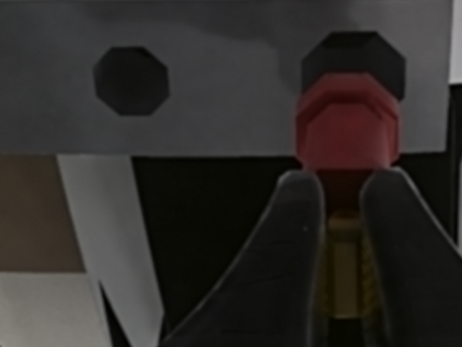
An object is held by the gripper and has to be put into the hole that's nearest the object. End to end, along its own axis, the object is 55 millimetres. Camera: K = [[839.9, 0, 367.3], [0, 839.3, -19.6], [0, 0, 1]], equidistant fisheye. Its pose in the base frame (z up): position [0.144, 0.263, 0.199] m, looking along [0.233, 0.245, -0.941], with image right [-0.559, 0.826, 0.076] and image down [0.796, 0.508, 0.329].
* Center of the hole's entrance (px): (353, 79)
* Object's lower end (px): (347, 117)
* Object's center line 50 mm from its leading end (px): (345, 261)
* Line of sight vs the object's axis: 24°
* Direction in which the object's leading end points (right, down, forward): [-0.02, -0.25, 0.97]
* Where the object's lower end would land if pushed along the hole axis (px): (344, 88)
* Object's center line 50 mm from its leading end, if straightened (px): (366, 285)
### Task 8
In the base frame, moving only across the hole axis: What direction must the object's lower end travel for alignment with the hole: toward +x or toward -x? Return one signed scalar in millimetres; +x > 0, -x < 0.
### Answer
-2.7
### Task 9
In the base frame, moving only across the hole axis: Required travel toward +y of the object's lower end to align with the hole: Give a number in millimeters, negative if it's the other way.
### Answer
0.6
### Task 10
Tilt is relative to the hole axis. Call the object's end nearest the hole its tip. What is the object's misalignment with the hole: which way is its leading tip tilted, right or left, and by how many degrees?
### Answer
Right, 3 degrees
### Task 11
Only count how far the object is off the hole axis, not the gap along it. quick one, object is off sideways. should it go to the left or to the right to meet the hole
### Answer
to the right
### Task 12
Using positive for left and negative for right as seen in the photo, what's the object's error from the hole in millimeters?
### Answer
+2.2 mm
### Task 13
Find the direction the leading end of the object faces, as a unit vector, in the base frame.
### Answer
[0.04, 0.10, -0.99]
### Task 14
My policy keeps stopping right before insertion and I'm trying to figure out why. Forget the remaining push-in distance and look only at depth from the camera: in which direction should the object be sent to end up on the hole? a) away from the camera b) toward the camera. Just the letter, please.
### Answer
b
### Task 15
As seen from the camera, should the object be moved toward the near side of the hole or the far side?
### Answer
near
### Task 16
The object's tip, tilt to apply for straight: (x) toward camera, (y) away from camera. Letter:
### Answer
x
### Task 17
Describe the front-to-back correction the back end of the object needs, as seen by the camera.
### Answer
Leaning away from the camera
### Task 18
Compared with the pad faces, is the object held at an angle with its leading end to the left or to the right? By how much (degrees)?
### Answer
Right, 1°
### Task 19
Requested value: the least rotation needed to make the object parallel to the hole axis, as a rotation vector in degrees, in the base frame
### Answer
[-6, 2, 0]
